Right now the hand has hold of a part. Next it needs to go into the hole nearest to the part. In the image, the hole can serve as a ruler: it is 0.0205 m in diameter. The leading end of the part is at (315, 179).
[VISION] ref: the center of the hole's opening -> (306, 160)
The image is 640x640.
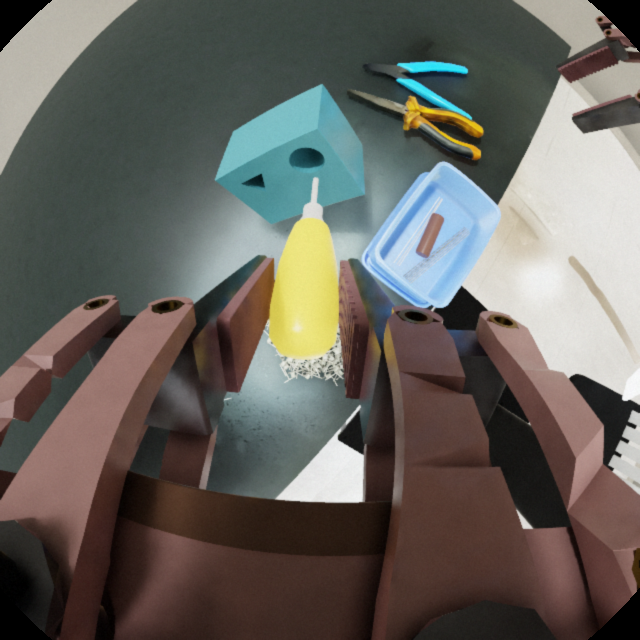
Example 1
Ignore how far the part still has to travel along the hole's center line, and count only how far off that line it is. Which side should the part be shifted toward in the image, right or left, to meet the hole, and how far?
Left, 6.0 mm
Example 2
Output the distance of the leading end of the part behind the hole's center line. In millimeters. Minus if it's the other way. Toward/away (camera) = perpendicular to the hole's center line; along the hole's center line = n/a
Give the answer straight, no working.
-2.7
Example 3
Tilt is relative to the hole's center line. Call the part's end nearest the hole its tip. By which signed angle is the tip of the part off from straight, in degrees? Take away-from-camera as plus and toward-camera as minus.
+8.5°
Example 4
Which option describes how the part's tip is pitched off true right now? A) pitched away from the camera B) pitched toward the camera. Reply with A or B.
A
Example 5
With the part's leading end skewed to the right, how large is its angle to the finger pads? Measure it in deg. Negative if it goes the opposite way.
0.4
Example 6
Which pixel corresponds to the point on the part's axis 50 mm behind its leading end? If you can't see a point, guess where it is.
(309, 250)
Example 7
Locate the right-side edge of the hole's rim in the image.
(324, 162)
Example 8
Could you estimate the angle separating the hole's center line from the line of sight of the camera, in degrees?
42.1°
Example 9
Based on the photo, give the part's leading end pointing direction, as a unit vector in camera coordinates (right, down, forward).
[0.04, -0.91, 0.42]
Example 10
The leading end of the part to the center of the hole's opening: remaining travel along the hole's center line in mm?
17.6 mm
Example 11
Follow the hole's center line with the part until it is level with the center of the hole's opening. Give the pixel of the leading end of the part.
(317, 158)
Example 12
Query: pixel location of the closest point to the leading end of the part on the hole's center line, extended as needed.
(304, 181)
